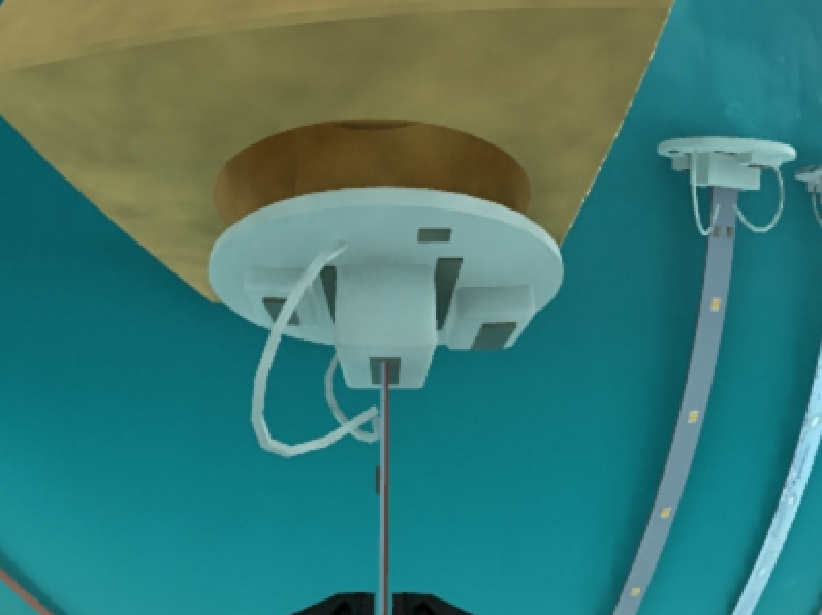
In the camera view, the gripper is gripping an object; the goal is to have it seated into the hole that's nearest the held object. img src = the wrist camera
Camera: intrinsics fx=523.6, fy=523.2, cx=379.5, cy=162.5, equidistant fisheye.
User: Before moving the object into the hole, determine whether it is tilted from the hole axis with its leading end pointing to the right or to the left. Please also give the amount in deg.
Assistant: 1 deg right
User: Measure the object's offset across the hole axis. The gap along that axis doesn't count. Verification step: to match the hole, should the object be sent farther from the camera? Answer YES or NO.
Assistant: YES
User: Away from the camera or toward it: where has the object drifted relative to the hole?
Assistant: Toward it
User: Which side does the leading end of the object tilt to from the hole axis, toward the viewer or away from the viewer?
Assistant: away
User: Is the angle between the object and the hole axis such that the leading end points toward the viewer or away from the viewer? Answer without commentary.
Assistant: away
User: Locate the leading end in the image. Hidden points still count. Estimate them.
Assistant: (385, 282)
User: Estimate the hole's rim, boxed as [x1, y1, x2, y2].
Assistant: [213, 118, 530, 267]
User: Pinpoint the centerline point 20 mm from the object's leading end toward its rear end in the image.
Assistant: (384, 448)
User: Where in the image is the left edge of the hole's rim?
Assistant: (218, 213)
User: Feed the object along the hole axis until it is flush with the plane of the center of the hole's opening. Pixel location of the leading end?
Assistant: (384, 199)
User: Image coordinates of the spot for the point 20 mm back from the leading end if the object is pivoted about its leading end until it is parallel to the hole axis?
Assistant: (388, 448)
